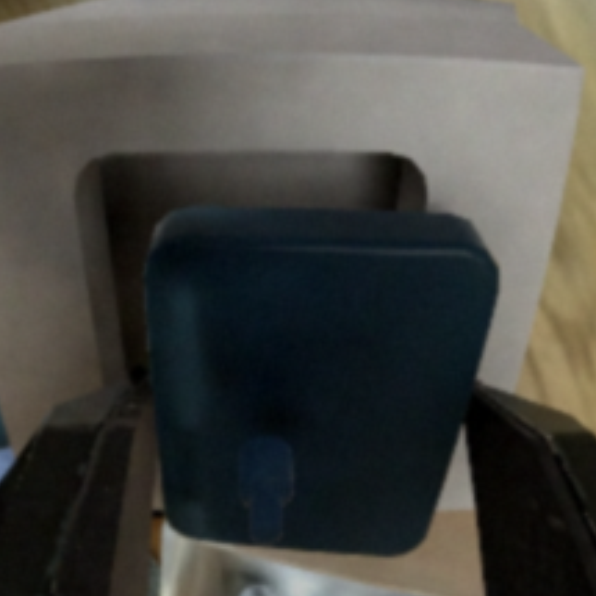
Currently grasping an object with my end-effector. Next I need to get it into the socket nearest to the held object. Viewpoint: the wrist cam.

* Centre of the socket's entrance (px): [251, 339]
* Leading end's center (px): [309, 385]
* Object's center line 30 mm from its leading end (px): [322, 533]
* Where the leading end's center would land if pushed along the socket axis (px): [306, 353]

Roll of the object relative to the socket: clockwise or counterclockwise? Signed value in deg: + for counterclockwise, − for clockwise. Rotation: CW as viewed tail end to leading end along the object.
-1

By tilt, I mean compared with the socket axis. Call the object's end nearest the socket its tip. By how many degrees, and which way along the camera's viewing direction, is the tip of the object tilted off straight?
3° away from the camera

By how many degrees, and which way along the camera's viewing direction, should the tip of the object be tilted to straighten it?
3° toward the camera

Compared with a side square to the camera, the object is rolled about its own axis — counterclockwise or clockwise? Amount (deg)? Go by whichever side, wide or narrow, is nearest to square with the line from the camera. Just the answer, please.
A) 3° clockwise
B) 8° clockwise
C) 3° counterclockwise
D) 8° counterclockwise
B

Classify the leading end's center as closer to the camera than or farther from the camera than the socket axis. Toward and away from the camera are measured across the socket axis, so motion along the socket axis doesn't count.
Farther
